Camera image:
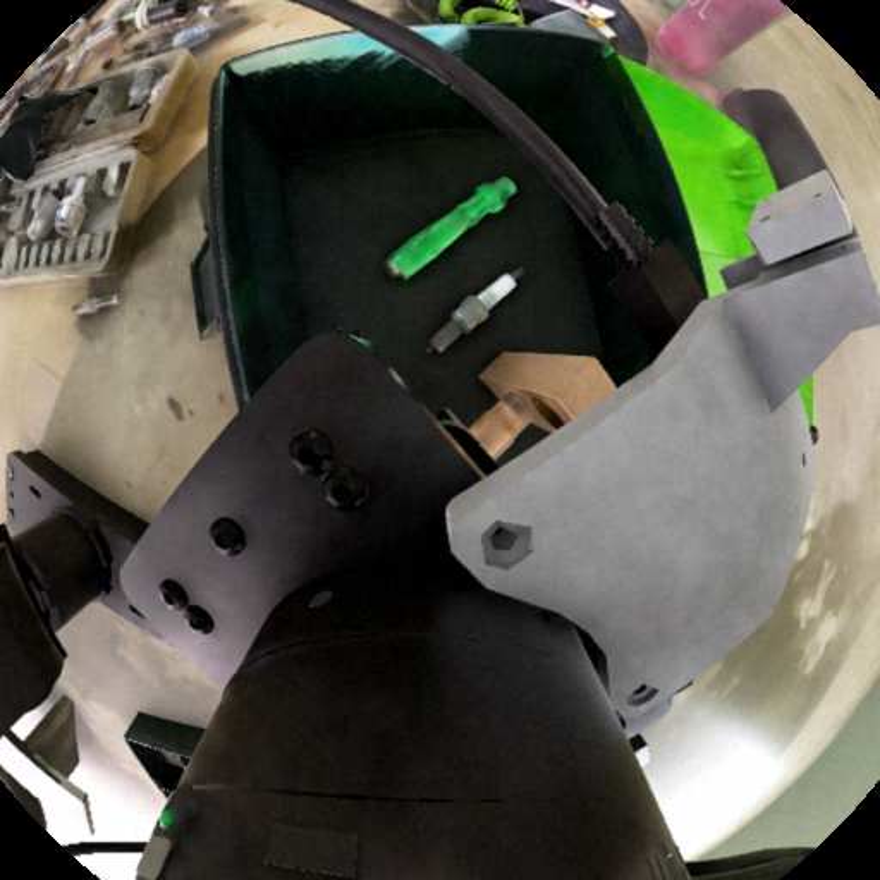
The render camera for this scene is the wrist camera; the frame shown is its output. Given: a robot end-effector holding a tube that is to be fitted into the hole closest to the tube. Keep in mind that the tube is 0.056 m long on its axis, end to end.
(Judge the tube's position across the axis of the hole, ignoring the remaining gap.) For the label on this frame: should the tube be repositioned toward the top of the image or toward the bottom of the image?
Bottom
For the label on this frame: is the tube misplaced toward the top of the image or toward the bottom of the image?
Top
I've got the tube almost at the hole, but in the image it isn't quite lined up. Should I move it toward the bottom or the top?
bottom
